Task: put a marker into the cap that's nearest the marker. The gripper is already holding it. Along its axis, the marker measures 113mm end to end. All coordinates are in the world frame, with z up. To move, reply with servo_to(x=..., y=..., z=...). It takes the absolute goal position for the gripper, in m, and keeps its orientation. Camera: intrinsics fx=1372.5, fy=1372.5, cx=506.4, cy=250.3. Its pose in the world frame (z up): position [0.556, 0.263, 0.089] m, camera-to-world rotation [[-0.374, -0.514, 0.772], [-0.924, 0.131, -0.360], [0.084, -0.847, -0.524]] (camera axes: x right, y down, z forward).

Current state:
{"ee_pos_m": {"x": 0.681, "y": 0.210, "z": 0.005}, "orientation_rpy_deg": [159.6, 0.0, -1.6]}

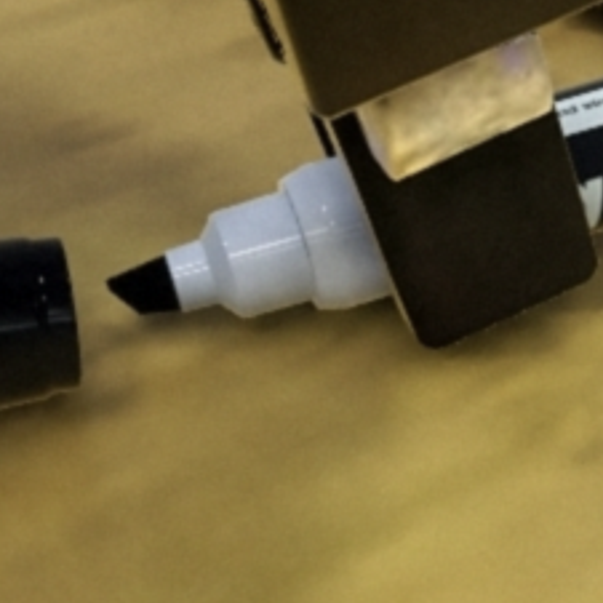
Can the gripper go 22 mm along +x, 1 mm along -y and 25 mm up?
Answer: servo_to(x=0.703, y=0.209, z=0.030)
